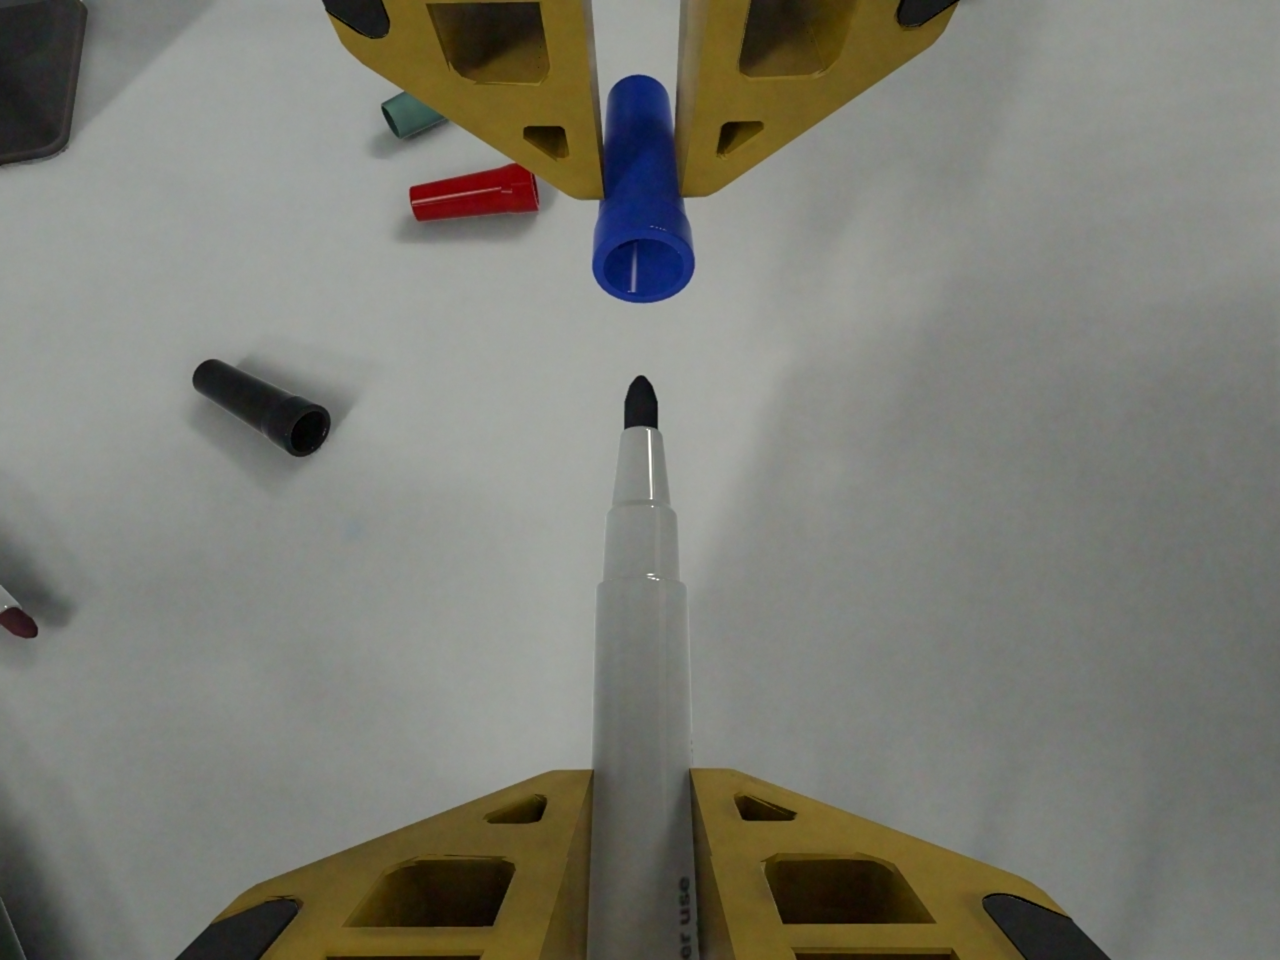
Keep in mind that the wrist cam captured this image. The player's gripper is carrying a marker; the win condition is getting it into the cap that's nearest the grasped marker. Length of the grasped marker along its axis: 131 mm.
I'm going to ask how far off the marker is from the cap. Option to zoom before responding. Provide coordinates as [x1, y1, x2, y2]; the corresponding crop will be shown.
[400, 150, 880, 630]
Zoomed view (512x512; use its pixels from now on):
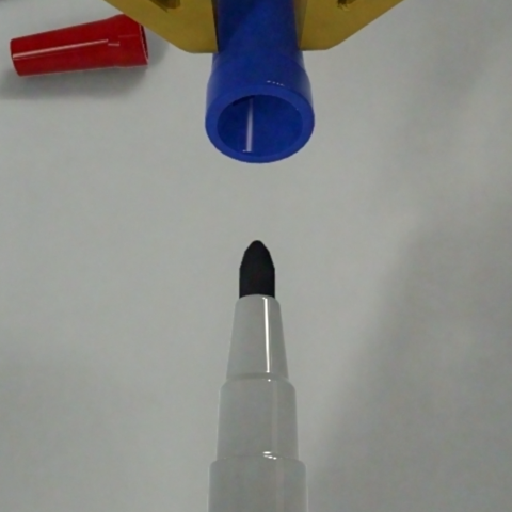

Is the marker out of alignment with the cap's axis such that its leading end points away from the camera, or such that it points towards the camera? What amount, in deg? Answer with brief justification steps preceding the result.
If it were straight, the marker would be seen about 53° from end-on
It's seen about 62° from end-on
Its tail end leans 62 - 53 = 9° away from the camera, so its leading end points towards the camera
So: towards, 9 degrees

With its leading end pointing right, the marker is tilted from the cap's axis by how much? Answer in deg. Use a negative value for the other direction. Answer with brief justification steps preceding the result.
Leading end at [257, 241]
30 mm back along its center line: [257, 474]
If it were straight, that would be at [263, 462]
The difference has a component of 6.1 px left
At about 8.88 px/mm, that's 6.1 / 8.88 = 0.7 mm
Its tail end leans asin(0.7 / 30) = 1° that way, so its leading end points right
So: 1

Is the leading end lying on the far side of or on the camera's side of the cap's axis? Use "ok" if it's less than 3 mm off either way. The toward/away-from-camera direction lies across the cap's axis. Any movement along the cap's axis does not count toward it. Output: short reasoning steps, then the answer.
Leading end at [257, 241], cap at [259, 127]
Gap along the axis ≈ 11.6 mm
Pushed straight in, it lands at [255, 171]
Its miss has a component of 43.9 px away from the camera
Scale that way ≈ 5.35 px/mm
Offset = 43.9 / 5.35 = 8.2 mm
So: far side

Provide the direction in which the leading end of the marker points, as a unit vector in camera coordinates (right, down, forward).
[0.00, -0.94, 0.35]
